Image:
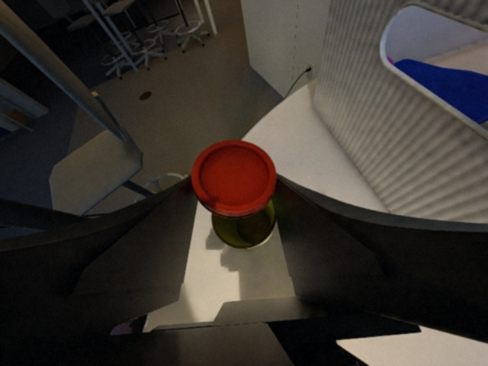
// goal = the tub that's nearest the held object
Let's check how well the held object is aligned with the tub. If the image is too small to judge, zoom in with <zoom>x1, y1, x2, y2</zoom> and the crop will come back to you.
<zoom>150, 110, 320, 280</zoom>
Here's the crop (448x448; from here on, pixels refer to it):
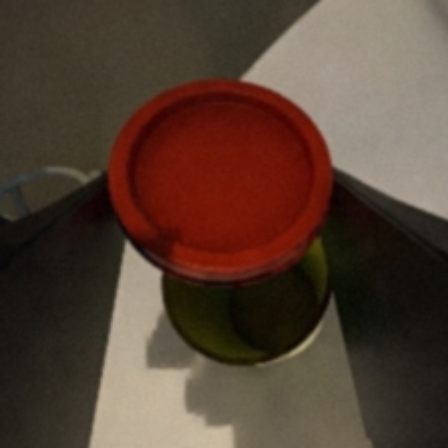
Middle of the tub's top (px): [244, 270]
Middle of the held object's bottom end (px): [222, 180]
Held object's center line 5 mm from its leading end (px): [222, 170]
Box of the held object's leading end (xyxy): [112, 97, 329, 286]
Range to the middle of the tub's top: 12.4 cm
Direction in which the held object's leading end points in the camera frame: [-0.05, 0.47, 0.88]
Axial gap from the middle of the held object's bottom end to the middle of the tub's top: 23.9 mm
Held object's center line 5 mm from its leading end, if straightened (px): [217, 171]
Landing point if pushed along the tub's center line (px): [241, 215]
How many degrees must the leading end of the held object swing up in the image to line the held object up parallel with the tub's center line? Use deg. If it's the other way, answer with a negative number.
1
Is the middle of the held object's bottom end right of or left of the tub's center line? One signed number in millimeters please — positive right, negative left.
-0.8
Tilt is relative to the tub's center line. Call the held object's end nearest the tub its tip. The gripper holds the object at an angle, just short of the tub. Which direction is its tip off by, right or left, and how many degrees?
Left, 15 degrees
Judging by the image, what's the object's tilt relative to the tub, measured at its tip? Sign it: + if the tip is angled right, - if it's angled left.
-15°
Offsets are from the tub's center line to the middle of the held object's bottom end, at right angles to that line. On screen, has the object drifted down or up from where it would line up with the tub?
Up
